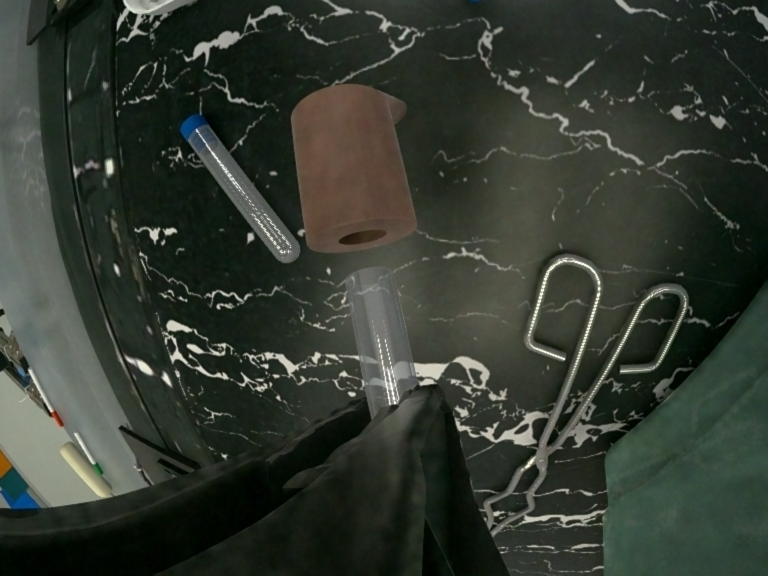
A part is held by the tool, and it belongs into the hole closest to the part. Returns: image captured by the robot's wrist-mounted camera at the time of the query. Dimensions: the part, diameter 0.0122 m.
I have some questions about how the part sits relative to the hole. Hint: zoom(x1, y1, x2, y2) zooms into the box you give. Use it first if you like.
zoom(210, 190, 470, 450)
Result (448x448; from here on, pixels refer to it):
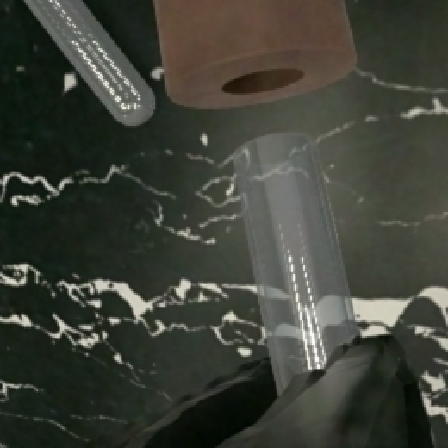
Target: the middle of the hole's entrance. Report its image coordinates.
[263, 82]
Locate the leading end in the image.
[274, 150]
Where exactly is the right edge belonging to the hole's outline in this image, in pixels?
[304, 74]
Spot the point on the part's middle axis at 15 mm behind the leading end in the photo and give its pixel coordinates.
[294, 250]
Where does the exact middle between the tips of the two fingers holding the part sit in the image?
[302, 330]
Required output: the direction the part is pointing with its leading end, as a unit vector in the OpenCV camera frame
[-0.20, -0.92, 0.33]
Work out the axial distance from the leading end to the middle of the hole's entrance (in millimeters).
11.4
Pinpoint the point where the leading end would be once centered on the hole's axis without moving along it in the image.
[276, 154]
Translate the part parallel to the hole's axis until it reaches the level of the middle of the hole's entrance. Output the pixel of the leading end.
[260, 74]
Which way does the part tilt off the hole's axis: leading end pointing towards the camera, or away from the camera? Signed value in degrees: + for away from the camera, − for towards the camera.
14
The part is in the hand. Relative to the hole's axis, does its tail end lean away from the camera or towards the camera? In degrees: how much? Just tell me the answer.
14° towards
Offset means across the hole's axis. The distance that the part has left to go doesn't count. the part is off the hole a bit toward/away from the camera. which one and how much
toward, 4.5 mm
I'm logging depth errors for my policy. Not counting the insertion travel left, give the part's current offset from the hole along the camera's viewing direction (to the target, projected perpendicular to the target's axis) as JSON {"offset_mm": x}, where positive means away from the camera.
{"offset_mm": -4.5}
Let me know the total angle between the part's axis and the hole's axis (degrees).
14
